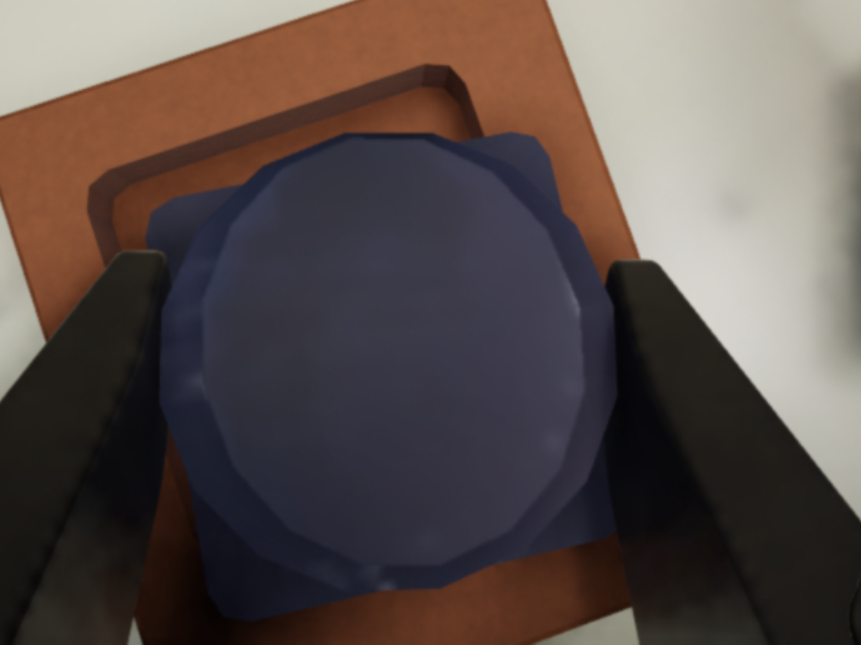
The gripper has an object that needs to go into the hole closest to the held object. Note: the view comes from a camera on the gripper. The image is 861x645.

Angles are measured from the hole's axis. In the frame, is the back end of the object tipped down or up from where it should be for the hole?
up

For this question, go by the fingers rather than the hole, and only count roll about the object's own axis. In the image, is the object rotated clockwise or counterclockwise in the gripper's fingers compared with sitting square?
counterclockwise

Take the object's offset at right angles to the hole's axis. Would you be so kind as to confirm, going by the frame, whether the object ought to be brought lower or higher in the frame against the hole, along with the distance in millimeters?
Higher, 6.6 mm

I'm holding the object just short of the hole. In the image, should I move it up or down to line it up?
up

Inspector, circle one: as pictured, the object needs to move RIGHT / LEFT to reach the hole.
Left

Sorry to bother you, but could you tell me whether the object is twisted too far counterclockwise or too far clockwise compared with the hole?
Clockwise

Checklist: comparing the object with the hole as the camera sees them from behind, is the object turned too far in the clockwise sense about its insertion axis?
Yes

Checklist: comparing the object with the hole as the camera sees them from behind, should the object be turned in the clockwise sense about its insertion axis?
No
